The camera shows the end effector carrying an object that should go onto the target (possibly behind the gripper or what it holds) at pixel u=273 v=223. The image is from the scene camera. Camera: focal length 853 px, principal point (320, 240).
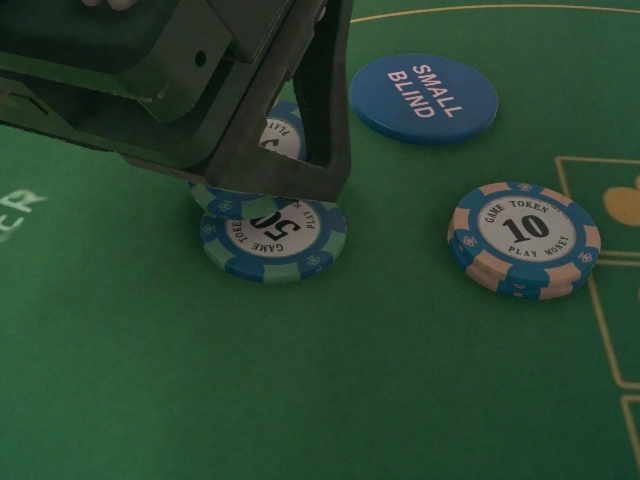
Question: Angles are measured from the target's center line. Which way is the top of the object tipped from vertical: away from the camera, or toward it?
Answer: toward
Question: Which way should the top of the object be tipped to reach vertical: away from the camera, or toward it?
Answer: away
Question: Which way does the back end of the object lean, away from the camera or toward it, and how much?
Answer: Toward the camera, 10 degrees.
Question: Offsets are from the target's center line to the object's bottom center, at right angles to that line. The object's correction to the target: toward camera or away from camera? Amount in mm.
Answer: Toward camera, 10.9 mm.
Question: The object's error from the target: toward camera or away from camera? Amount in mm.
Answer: Away from camera, 10.9 mm.
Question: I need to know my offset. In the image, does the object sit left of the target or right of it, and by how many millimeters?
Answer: Left of it, 3.8 mm
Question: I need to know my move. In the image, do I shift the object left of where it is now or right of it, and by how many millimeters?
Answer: Right of it, 3.8 mm
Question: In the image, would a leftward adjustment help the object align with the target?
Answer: No
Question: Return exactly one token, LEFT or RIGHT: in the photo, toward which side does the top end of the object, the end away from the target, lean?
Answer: LEFT
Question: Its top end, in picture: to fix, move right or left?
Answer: right
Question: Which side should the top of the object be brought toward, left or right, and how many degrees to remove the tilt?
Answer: Right, 20°
